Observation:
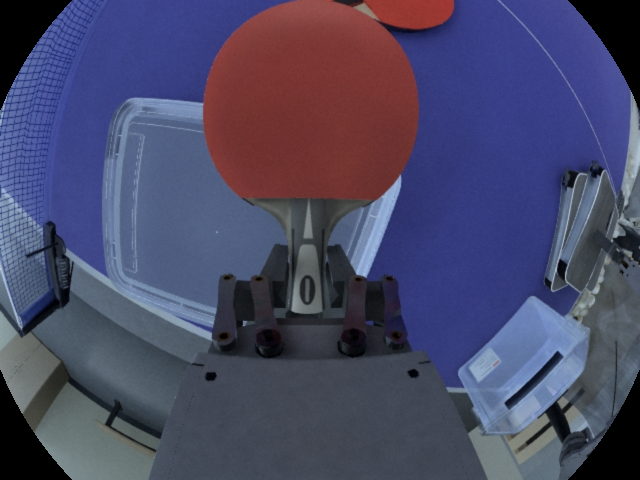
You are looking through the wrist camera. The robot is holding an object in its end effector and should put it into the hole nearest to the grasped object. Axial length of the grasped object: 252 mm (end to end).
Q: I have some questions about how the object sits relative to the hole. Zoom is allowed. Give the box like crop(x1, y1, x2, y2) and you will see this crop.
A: crop(220, 120, 440, 340)
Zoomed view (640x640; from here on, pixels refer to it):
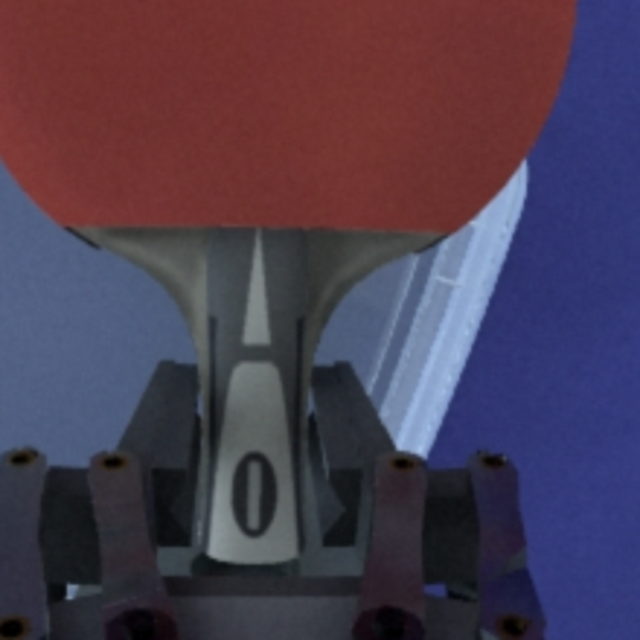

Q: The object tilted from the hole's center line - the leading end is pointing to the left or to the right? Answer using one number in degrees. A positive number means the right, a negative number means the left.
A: 0

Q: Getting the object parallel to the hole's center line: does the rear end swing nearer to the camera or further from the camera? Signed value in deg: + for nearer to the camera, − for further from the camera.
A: -4

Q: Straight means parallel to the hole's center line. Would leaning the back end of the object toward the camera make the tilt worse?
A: Yes
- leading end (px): [253, 540]
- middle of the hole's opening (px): [245, 567]
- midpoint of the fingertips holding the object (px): [254, 399]
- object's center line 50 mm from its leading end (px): [254, 400]
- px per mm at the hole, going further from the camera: 1.9
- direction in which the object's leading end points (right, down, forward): [-0.04, 0.92, 0.40]
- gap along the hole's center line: 11.9 mm
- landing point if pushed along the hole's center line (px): [253, 570]
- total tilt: 4°
